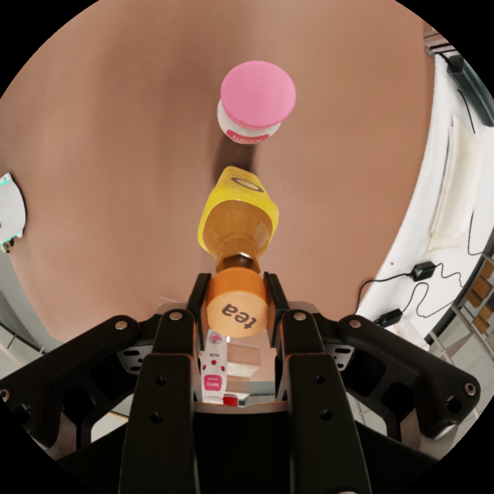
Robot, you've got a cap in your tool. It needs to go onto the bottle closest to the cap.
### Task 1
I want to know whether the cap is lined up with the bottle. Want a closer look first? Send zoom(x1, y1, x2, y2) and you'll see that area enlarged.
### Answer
zoom(190, 240, 300, 350)
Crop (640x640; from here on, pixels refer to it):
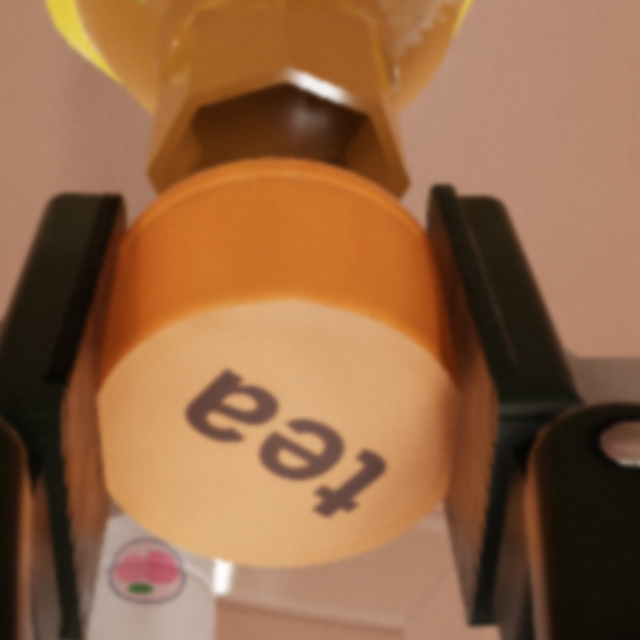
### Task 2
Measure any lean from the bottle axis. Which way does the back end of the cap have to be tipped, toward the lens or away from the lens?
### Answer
Away from the lens
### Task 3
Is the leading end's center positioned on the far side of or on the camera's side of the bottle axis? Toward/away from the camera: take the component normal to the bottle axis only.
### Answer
Far side
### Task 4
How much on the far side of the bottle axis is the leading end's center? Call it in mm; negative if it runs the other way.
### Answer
6
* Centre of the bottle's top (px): (279, 180)
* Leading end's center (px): (275, 295)
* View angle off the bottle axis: 37°
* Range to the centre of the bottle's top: 11.3 cm
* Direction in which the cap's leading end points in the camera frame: [-0.05, -0.41, 0.91]
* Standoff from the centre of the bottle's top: 10 mm
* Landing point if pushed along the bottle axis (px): (274, 226)
